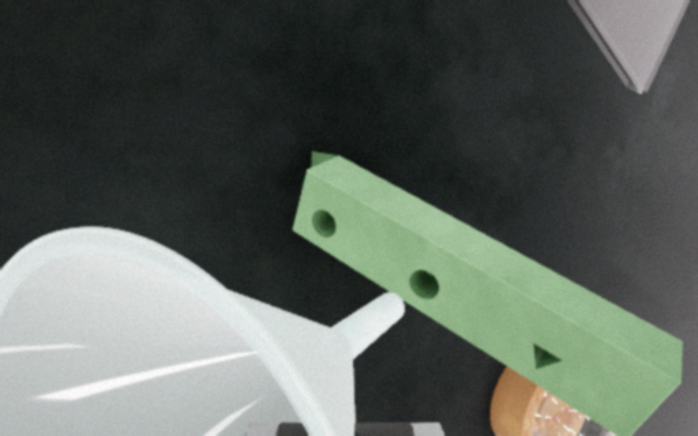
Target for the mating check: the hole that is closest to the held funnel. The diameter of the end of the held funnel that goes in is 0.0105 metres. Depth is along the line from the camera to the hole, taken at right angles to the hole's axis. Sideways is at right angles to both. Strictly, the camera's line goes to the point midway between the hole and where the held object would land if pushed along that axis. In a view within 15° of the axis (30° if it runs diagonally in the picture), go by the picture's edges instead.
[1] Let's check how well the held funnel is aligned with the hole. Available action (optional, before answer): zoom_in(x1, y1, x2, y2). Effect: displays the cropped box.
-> zoom_in(310, 210, 470, 370)
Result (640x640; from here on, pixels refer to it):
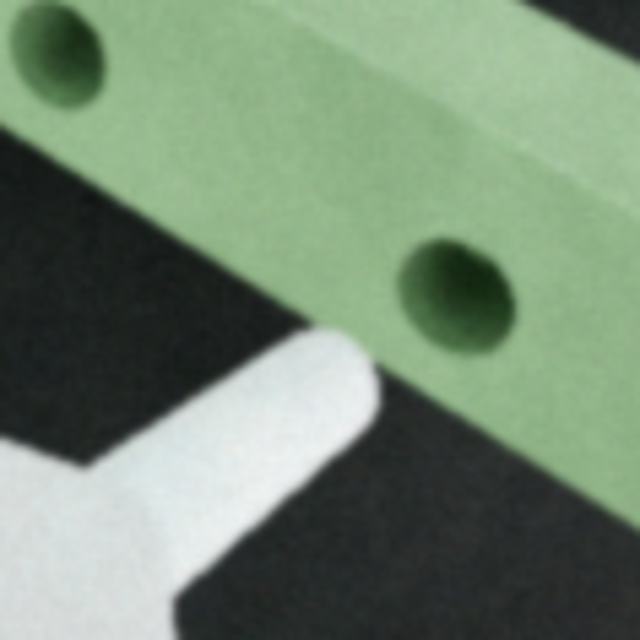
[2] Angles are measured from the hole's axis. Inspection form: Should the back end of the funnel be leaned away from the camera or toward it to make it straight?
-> The back end should be leaned 12° away from the camera.
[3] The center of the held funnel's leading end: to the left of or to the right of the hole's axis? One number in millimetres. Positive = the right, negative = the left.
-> -3
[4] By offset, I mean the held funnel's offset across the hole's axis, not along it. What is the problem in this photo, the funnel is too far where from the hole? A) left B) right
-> A
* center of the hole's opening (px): [455, 298]
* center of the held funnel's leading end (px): [325, 384]
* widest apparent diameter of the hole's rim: 131 px
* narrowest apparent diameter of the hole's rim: 101 px
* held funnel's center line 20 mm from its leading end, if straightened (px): [208, 502]
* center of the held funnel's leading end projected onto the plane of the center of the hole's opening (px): [432, 276]
